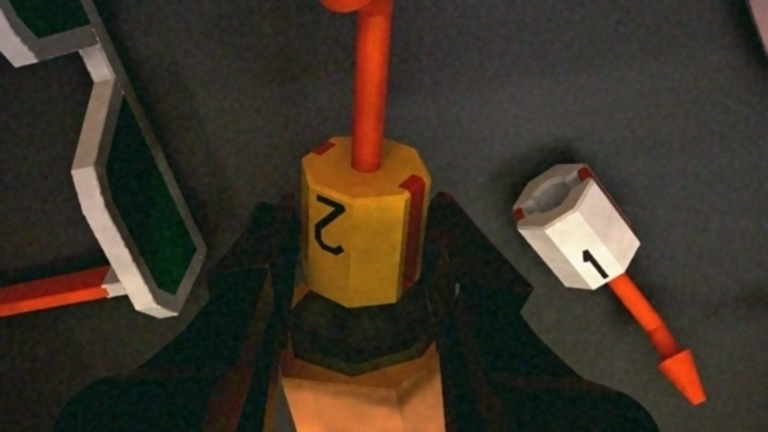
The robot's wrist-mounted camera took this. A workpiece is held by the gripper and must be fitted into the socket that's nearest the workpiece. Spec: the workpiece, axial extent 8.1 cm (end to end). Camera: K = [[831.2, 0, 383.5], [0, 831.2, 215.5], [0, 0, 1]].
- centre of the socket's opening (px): (368, 314)
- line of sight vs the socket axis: 50°
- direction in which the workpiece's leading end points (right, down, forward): [-0.06, 0.81, 0.58]
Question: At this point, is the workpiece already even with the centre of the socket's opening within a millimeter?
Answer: no
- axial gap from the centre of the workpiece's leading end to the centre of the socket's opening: 13.9 mm
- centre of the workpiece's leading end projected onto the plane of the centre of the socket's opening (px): (370, 319)
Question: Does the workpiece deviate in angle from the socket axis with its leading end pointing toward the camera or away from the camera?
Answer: away
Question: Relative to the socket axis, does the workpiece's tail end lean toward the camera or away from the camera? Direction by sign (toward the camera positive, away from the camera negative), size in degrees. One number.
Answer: 4
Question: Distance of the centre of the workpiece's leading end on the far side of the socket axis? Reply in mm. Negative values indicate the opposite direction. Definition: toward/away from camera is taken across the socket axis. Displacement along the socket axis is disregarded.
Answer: -2.0
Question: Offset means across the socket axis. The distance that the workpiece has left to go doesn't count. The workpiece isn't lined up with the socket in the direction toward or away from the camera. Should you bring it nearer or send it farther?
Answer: Farther
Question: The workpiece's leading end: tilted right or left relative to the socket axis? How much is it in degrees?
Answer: left, 12°
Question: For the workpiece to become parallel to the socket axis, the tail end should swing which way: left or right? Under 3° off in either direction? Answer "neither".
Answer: left
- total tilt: 13°
